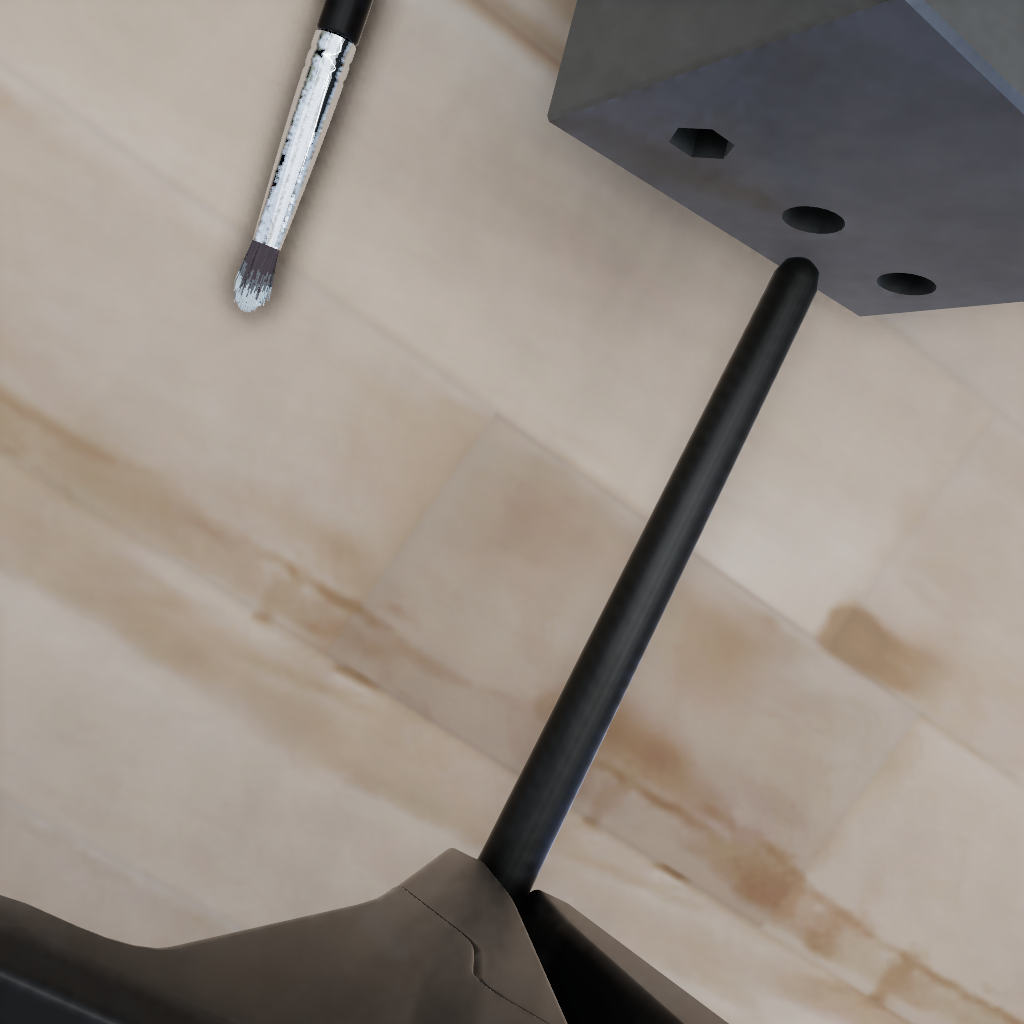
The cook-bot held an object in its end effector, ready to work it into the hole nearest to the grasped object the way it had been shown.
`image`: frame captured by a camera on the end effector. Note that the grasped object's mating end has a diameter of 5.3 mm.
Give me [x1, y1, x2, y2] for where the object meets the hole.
[594, 100, 1024, 530]
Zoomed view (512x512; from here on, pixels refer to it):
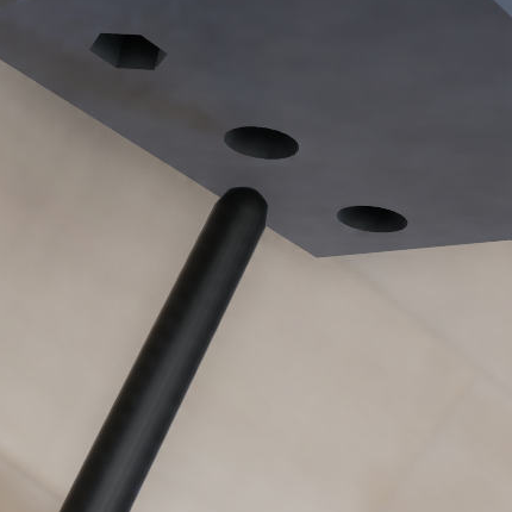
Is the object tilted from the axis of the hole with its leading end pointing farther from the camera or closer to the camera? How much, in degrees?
farther, 2.7 degrees
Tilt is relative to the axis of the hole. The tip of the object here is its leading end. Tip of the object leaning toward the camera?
No
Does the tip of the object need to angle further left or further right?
Further left
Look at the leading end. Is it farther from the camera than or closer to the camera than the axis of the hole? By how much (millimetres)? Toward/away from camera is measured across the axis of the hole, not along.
closer, 0.1 mm
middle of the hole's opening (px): [260, 143]
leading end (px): [251, 192]
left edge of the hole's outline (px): [223, 137]
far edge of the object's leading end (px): [248, 202]
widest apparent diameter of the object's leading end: 50 px
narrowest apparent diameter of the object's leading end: 21 px
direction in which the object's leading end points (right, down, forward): [0.45, -0.89, 0.10]
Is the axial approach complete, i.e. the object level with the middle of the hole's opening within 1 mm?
no
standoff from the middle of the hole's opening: 4.6 mm
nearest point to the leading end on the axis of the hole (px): [249, 192]
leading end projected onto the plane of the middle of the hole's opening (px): [262, 143]
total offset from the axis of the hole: 0.2 mm
